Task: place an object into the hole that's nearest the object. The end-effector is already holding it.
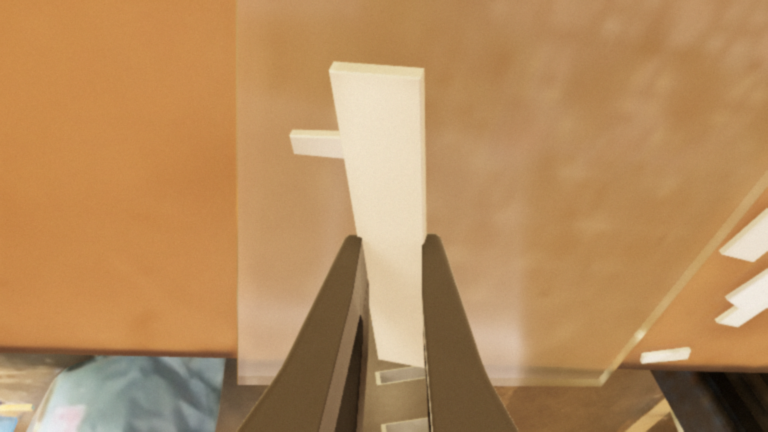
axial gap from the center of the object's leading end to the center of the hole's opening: 2.5 mm
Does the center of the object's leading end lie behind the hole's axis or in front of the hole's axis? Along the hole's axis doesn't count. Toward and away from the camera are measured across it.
behind
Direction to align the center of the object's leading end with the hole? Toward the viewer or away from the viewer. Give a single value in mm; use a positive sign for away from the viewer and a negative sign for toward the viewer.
-2.8
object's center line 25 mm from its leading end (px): (397, 307)
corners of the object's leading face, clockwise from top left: (380, 350), (428, 359), (426, 368), (377, 359)
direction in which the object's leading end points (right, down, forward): [0.08, 0.68, 0.73]
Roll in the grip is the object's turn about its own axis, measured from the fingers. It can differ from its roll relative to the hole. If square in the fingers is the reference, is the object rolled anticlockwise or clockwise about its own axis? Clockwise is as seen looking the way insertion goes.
clockwise
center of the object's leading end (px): (403, 359)
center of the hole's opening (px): (406, 374)
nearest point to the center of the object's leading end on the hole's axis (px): (405, 368)
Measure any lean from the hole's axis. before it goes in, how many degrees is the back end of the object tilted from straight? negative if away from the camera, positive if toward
+6°
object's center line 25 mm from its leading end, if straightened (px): (396, 298)
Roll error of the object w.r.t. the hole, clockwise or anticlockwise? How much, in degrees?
21 degrees clockwise
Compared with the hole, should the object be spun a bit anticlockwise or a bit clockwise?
anticlockwise
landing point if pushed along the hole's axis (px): (403, 364)
